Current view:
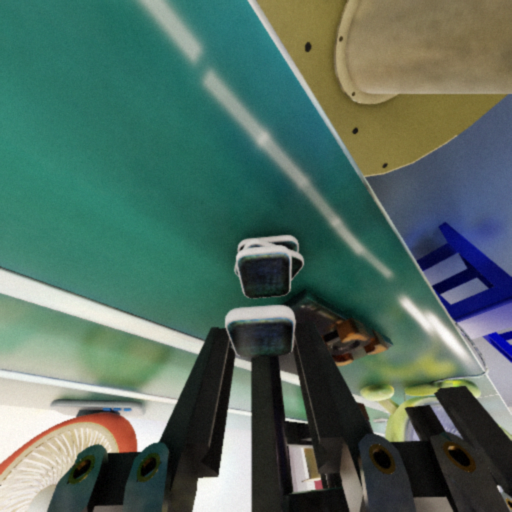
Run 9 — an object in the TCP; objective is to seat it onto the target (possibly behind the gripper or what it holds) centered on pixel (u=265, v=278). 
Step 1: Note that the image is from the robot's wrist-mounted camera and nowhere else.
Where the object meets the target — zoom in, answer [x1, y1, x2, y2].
[190, 220, 350, 380]
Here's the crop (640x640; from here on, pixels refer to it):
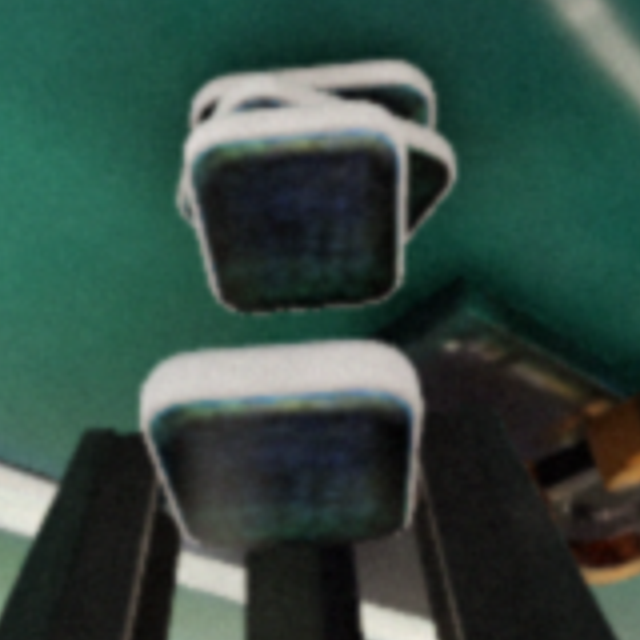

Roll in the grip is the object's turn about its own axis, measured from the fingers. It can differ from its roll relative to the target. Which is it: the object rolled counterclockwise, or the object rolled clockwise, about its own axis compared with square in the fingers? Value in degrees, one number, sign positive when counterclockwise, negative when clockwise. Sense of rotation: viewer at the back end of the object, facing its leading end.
0

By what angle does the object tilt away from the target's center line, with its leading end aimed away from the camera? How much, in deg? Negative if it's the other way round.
1

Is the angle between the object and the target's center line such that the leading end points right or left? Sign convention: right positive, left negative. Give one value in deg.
0

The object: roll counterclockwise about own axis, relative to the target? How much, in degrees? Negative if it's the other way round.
-1

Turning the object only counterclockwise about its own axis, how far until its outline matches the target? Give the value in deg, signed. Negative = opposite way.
1

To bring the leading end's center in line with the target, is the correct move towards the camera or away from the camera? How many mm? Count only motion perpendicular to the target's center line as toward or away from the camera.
Towards, 7.4 mm

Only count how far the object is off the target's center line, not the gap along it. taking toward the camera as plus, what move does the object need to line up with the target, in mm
+7.4 mm

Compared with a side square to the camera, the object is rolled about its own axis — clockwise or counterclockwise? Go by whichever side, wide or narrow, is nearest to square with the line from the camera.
Counterclockwise

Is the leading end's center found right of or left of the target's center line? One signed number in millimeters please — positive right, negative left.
-4.8

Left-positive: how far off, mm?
4.8 mm
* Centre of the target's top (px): (302, 232)
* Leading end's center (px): (285, 414)
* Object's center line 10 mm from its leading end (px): (288, 478)
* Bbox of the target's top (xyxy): [185, 127, 406, 316]
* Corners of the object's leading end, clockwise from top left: (163, 343), (387, 327), (384, 471), (206, 482)
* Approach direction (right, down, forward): [-0.03, -0.65, 0.76]
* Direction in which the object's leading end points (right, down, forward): [-0.02, -0.65, 0.76]
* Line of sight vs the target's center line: 48°
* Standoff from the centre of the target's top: 30.6 mm
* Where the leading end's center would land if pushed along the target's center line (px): (277, 261)
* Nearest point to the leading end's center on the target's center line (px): (315, 386)
